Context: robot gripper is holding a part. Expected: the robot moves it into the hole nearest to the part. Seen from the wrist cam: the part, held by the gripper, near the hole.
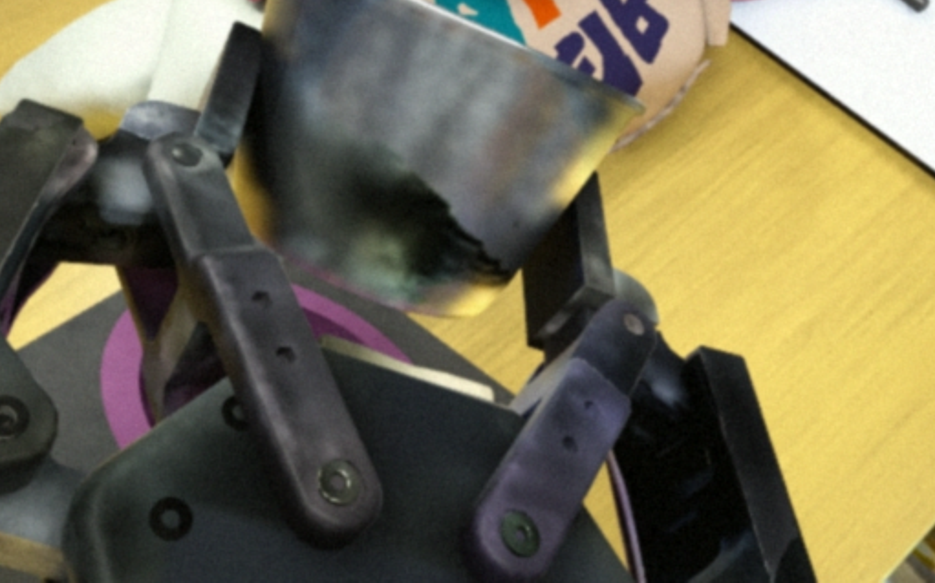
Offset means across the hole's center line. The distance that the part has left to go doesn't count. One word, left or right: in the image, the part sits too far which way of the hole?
left
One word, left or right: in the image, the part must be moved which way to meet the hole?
right
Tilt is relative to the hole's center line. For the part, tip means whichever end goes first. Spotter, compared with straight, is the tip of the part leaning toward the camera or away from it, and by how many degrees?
Toward the camera, 17°
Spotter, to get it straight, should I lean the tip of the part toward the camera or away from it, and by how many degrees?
Away from the camera, 17°
